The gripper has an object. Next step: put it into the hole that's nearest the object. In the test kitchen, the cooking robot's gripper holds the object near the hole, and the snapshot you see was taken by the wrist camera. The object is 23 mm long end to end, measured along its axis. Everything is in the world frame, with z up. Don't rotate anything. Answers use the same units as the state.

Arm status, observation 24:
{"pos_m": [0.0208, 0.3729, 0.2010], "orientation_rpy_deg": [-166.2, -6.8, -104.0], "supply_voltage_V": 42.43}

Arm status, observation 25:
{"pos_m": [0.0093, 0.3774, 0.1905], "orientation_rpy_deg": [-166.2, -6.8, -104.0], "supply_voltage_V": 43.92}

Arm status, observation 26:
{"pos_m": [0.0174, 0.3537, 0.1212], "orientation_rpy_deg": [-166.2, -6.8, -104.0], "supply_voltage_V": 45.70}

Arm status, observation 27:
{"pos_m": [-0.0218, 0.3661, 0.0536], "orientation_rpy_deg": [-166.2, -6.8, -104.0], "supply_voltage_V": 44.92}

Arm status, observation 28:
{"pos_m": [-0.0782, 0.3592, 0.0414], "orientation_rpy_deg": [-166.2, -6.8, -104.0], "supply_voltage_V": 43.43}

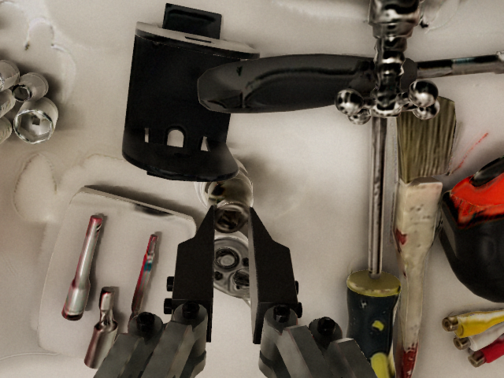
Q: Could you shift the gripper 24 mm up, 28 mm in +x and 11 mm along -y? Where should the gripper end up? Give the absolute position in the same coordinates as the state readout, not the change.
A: [-0.0502, 0.3482, 0.0654]

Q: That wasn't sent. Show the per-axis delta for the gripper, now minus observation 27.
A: [-0.0564, -0.0069, -0.0122]

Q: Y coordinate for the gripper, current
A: 0.3592 m
